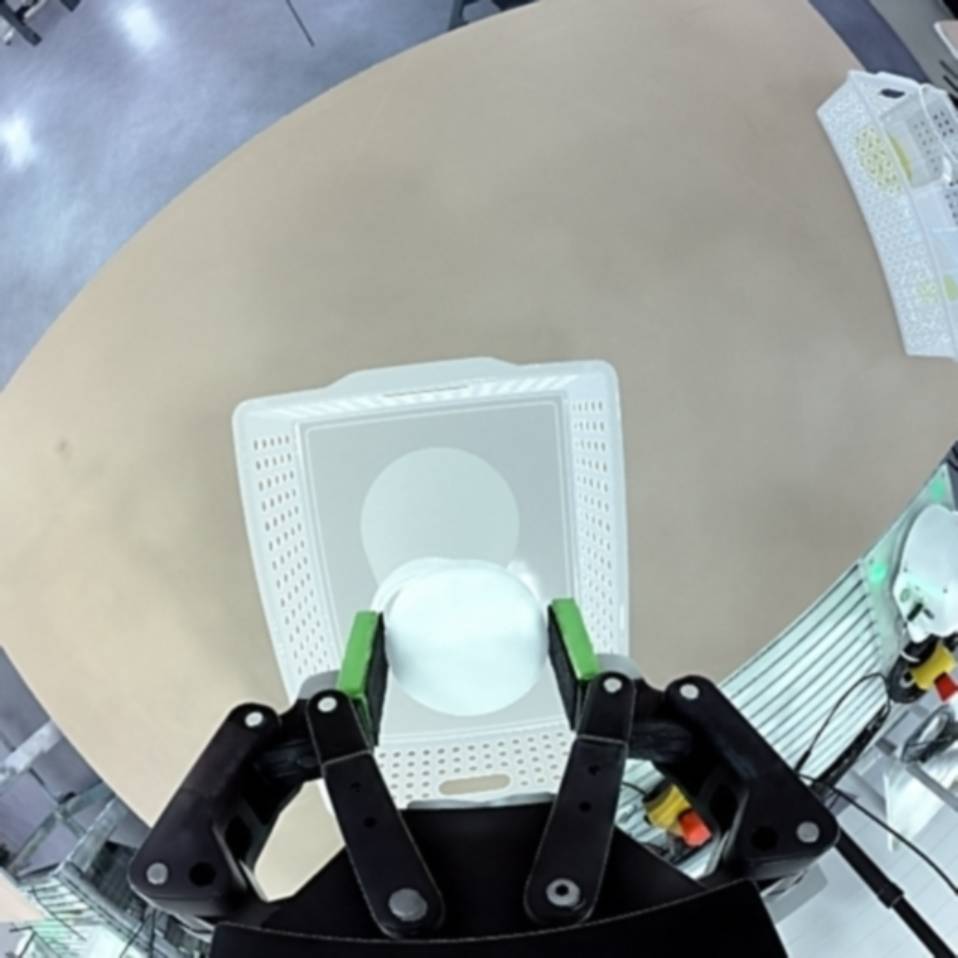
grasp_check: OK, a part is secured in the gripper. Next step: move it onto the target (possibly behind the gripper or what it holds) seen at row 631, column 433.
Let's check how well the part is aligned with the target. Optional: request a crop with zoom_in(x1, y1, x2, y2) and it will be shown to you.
zoom_in(210, 410, 600, 800)
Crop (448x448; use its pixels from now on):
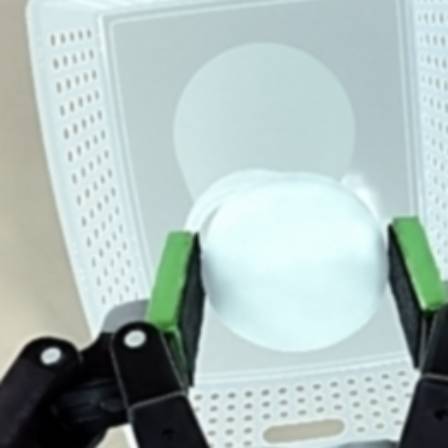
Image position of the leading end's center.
(294, 255)
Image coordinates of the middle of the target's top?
(256, 255)
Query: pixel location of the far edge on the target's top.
(258, 319)
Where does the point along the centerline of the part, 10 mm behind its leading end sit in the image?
(295, 270)
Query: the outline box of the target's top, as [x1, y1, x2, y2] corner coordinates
[180, 183, 331, 319]
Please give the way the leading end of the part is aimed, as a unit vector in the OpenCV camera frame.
[-0.05, -0.13, 0.99]
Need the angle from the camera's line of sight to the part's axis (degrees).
25
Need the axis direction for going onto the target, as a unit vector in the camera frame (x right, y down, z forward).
[-0.06, -0.13, 0.99]
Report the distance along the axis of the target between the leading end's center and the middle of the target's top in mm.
1.1 mm
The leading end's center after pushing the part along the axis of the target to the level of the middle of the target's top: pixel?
(294, 253)
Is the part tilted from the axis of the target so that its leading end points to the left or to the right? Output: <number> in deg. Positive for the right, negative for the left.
1
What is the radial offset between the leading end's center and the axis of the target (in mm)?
11.3
